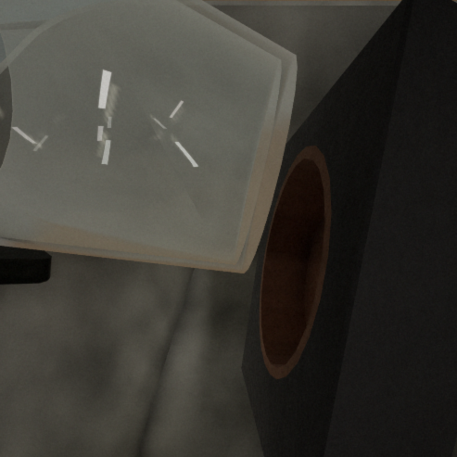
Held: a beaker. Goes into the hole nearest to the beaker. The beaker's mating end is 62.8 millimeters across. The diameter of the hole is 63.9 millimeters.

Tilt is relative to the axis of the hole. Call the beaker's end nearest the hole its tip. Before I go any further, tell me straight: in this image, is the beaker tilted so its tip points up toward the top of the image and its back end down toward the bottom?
No
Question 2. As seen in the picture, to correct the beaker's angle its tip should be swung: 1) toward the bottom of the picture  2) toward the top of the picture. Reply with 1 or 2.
2
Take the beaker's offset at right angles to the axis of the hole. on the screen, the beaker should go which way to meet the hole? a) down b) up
a
